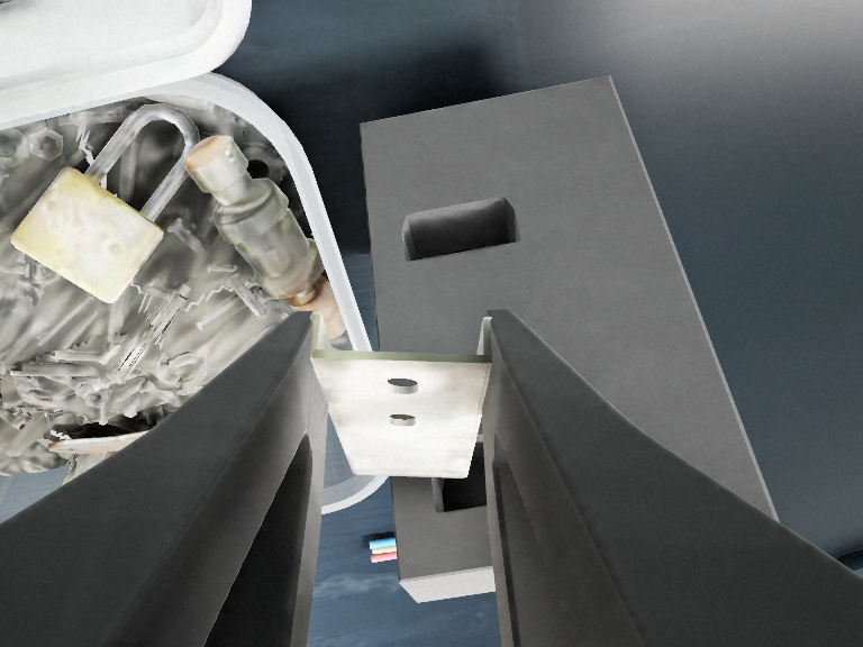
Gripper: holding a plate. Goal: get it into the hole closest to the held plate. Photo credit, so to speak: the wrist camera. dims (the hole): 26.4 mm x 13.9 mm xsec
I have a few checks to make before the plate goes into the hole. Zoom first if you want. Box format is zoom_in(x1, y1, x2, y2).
zoom_in(150, 170, 610, 630)
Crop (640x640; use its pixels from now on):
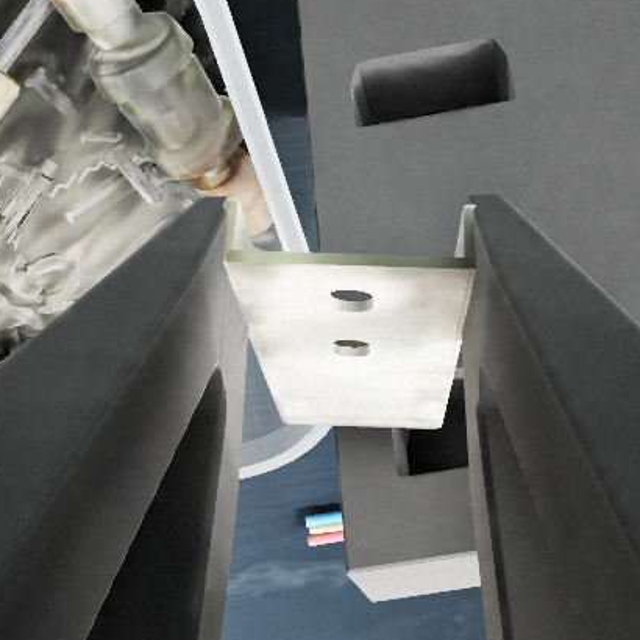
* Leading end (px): [363, 396]
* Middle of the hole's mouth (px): [488, 411]
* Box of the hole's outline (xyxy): [390, 353, 592, 476]
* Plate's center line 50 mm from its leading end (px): [352, 244]
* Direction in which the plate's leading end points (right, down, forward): [-0.01, 0.43, 0.90]
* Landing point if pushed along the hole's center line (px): [371, 414]
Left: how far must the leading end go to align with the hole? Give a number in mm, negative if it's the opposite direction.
-15.1
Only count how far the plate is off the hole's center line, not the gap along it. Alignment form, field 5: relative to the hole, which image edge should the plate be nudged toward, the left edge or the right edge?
Right edge
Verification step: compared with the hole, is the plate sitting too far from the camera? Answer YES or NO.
YES
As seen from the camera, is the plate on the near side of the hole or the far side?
far
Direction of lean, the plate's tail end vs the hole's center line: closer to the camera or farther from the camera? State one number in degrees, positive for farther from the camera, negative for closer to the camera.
-8
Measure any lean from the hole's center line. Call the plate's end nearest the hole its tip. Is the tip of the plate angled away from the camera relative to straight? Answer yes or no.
yes
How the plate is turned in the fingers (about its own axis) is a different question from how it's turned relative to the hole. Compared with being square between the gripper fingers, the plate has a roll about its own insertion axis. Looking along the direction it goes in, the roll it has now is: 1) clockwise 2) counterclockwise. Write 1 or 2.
1
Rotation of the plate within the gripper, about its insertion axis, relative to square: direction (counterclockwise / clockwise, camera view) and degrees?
clockwise, 3°
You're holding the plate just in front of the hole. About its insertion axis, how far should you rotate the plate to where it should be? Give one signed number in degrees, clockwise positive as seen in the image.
-9°
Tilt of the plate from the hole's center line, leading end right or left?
Left
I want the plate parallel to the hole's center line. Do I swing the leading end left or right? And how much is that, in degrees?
Right, 7°
